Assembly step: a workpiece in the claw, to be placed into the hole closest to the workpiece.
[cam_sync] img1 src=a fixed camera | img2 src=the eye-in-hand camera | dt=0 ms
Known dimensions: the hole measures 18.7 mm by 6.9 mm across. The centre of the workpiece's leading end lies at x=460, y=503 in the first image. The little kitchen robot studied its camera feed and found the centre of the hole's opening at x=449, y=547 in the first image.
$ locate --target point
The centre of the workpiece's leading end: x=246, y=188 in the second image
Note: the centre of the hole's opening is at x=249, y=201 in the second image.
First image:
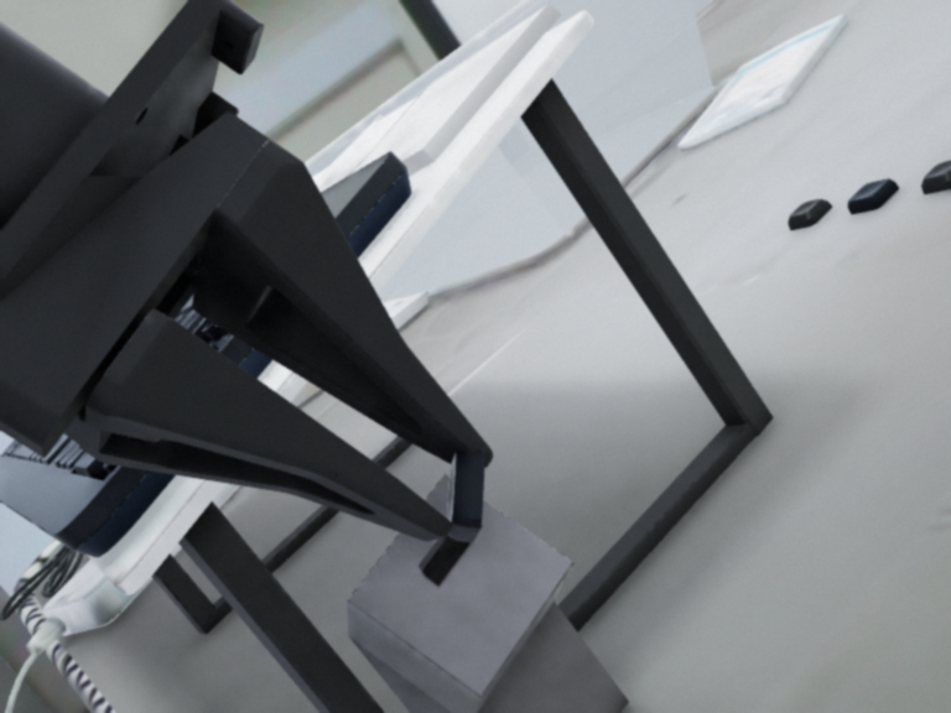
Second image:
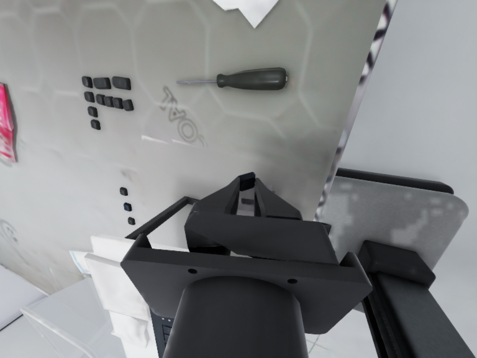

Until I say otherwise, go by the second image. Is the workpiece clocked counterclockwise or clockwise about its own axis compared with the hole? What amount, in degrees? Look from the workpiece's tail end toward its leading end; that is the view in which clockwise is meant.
32 degrees counterclockwise

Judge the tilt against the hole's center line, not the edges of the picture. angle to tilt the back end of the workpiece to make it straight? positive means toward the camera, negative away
+4°

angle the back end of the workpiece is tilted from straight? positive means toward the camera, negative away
-4°

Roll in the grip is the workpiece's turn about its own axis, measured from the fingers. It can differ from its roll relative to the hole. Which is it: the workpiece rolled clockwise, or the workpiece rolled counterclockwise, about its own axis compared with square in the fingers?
Counterclockwise

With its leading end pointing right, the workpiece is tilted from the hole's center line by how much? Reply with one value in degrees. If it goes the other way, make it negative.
-5

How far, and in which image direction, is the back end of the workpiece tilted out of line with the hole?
5° to the right

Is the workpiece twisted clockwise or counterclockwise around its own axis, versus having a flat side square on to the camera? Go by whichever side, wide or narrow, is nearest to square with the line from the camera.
Counterclockwise
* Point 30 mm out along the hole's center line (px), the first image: x=458, y=506
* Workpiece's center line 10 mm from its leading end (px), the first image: x=465, y=493
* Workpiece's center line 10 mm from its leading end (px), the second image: x=246, y=181
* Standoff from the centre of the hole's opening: 26.9 mm
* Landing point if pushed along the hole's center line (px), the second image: x=247, y=201
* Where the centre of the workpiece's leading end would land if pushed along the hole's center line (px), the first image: x=452, y=540
